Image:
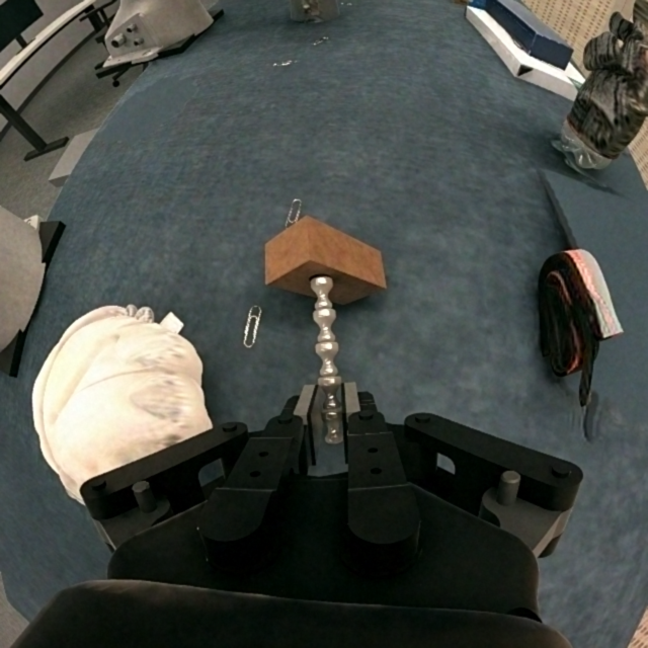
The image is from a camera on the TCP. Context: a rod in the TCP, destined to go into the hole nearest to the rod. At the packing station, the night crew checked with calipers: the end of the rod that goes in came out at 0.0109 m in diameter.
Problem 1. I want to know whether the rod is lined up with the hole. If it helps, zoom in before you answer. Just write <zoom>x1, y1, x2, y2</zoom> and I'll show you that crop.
<zoom>260, 240, 370, 350</zoom>
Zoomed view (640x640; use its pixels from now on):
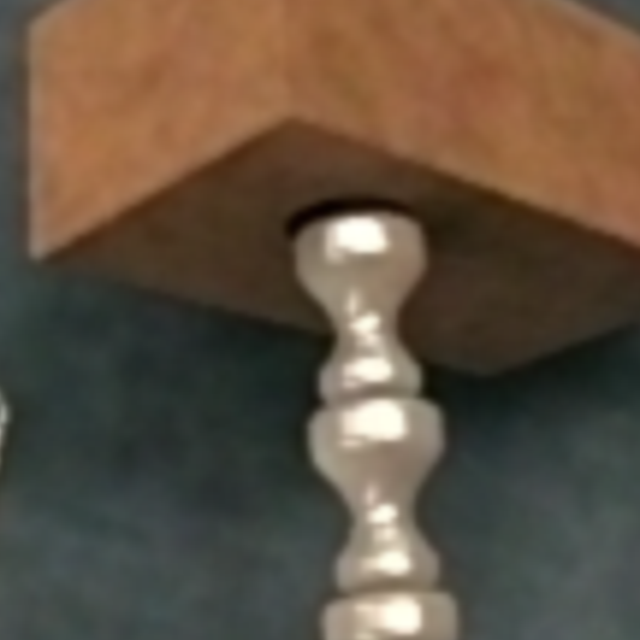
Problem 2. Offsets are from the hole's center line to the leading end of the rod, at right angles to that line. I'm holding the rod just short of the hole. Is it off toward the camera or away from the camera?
It's off toward the camera.
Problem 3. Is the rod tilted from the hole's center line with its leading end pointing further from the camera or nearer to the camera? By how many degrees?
Nearer, 5 deg
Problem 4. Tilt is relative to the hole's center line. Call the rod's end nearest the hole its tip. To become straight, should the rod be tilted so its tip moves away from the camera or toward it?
It should be tilted so its tip moves away from the camera.
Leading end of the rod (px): (357, 229)
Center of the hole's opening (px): (350, 224)
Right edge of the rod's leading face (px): (421, 224)
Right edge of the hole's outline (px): (416, 218)
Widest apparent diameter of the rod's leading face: 127 px
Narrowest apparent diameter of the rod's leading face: 39 px
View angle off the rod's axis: 72 deg
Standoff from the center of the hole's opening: 2 mm
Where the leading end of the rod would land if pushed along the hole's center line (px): (355, 205)
